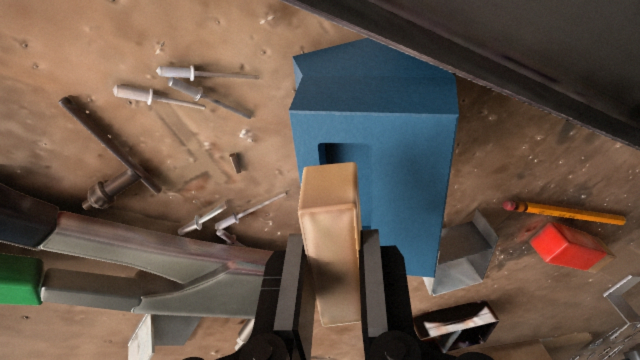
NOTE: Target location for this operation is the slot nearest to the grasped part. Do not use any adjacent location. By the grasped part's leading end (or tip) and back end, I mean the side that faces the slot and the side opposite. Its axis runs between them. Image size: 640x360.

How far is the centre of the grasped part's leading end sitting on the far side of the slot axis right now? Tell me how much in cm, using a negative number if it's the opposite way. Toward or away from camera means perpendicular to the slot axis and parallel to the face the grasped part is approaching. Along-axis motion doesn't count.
-1.88
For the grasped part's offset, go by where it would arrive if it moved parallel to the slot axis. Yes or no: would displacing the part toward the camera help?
No
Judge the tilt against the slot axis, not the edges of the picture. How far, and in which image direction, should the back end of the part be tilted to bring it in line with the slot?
6° to the left
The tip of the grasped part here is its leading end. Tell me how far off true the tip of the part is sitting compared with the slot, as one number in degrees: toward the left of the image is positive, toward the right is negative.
6°
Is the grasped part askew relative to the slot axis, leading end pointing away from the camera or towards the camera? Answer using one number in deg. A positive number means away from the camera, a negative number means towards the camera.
5
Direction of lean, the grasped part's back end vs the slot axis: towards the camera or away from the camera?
towards
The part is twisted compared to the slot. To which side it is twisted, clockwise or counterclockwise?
Counterclockwise
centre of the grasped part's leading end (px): [338, 229]
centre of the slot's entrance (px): [346, 199]
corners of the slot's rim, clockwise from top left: [317, 141], [370, 143], [371, 247], [328, 243]
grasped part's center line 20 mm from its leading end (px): [336, 274]
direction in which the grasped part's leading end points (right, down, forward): [0.05, -0.62, 0.78]
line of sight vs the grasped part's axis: 45°
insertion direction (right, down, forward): [0.17, -0.67, 0.72]
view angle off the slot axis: 46°
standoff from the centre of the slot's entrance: 3.38 cm
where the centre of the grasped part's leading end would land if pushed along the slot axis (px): [350, 167]
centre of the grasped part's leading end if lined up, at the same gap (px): [335, 261]
